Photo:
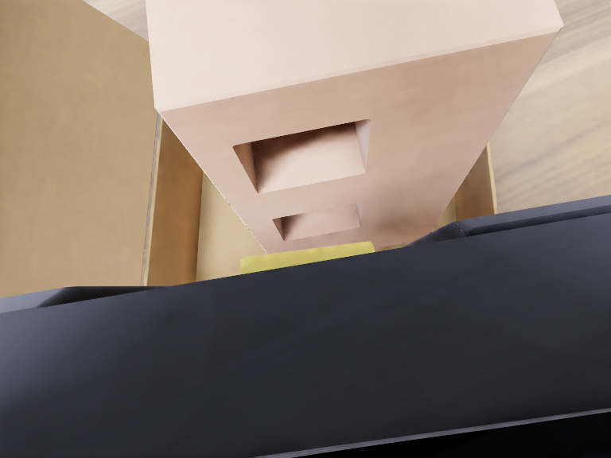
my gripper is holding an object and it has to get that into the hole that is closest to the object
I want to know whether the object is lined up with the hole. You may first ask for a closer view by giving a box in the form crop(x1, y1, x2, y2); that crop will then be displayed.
crop(80, 10, 440, 370)
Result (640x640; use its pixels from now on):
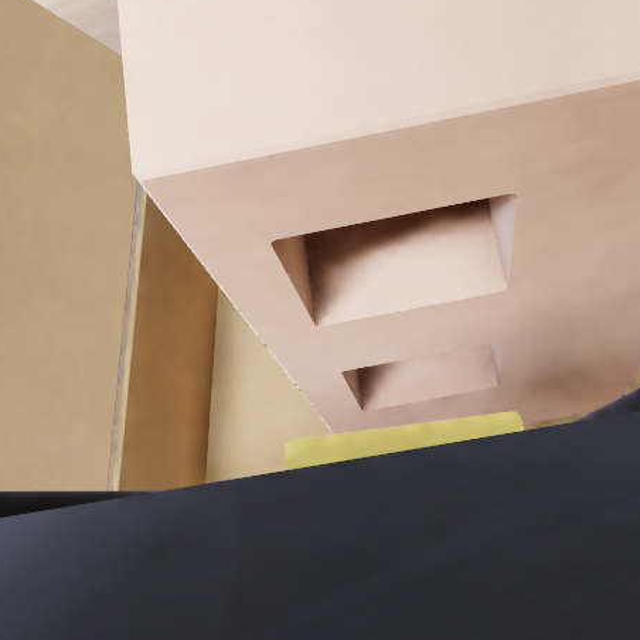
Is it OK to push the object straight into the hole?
Not yet. Swing the object's rear end 5° away from the camera, pivoting on its leading end. Twist it 7° counterclockwise, as seen from its rear end. Shift the object 5 mm right. Then slide it straight in.
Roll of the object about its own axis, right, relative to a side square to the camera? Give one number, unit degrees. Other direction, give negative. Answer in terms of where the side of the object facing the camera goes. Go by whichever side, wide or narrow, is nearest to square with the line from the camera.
3
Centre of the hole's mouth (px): (403, 268)
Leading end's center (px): (401, 458)
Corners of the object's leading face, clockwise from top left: (282, 438), (520, 407), (493, 473), (305, 498)
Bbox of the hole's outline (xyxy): [268, 192, 517, 327]
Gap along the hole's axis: 28 mm
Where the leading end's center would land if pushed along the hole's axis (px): (369, 274)
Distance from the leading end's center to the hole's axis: 5 mm
